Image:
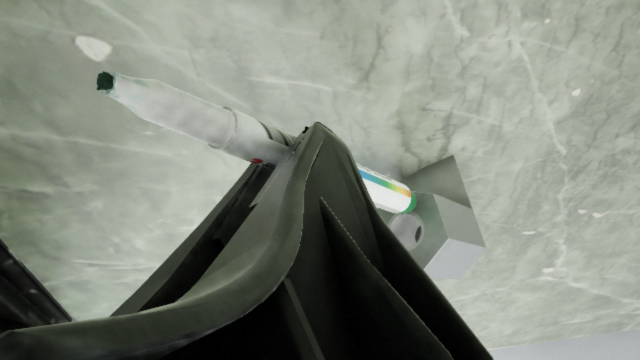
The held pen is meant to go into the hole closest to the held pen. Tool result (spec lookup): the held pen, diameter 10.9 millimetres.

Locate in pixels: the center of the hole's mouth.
(405, 230)

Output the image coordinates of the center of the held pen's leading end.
(405, 201)

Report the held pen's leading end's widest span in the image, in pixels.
24

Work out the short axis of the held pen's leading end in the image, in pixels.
22

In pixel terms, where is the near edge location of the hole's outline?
(420, 235)

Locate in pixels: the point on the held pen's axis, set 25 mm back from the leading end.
(375, 189)

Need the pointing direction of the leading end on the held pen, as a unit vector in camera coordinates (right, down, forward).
[0.54, 0.20, 0.82]

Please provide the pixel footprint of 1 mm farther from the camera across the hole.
2.4

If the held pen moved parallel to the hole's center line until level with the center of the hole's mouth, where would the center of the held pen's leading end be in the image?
(408, 202)

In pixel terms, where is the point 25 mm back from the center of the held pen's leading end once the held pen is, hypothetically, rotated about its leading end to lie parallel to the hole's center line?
(373, 190)

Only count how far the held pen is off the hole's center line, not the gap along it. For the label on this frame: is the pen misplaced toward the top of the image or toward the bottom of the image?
Top

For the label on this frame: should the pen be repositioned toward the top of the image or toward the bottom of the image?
Bottom

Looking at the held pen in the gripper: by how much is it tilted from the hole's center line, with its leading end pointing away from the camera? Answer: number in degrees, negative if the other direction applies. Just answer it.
1

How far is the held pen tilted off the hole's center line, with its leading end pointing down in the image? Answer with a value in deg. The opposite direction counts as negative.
1

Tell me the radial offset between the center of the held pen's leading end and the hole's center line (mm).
11

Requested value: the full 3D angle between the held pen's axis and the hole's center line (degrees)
2
